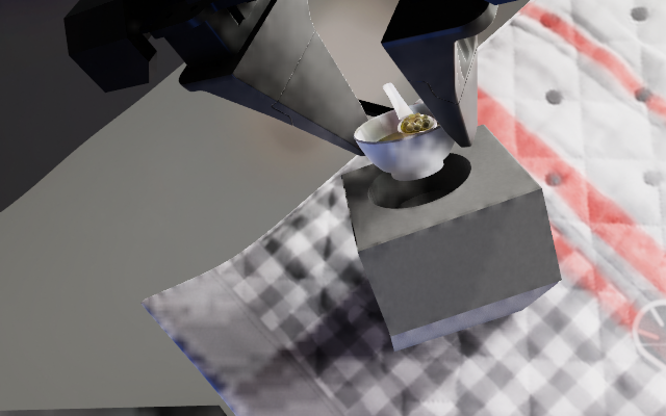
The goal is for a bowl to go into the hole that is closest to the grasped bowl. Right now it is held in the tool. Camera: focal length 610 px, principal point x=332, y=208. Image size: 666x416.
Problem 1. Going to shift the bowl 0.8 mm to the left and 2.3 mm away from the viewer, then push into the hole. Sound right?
Not yet. That move goes the wrong way. Swing the bowl's back end 3° to the left and 5° toward the viewer, pivoting on its leading end. Shift the bowl 0.8 mm to the left and 2.3 mm toward the viewer. Then push it straight in.
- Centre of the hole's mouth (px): x=418, y=179
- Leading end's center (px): x=417, y=169
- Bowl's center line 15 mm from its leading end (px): x=408, y=133
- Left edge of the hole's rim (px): x=367, y=195
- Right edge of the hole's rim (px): x=470, y=162
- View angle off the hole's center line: 63°
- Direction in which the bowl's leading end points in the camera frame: [0.28, 0.88, 0.38]
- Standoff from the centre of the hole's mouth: 3.0 mm
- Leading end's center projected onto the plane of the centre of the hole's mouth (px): x=419, y=175
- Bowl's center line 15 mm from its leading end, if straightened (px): x=406, y=135
